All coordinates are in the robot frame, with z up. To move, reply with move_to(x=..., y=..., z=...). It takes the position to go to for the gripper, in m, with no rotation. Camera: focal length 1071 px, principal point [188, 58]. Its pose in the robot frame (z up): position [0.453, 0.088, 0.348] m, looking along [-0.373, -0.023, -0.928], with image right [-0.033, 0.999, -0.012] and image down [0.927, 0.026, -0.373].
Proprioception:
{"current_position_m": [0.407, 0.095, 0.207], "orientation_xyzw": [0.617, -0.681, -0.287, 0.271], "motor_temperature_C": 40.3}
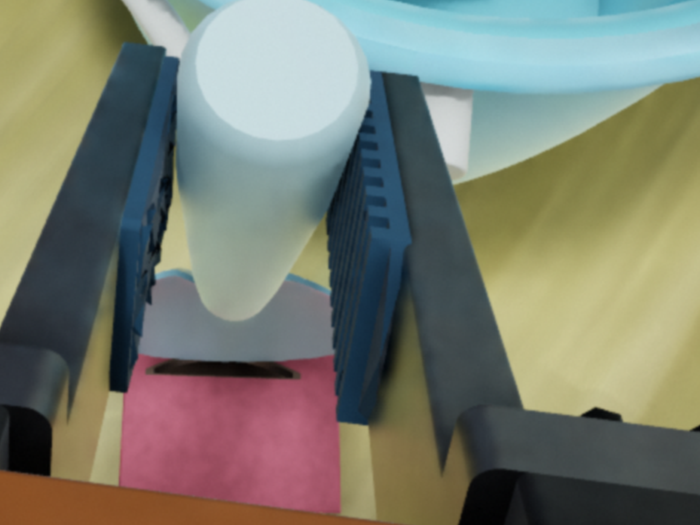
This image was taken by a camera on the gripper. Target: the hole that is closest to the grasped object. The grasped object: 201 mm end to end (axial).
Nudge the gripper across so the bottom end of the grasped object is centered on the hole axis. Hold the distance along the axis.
move_to(x=0.407, y=0.097, z=0.207)

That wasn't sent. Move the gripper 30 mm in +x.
move_to(x=0.437, y=0.095, z=0.207)
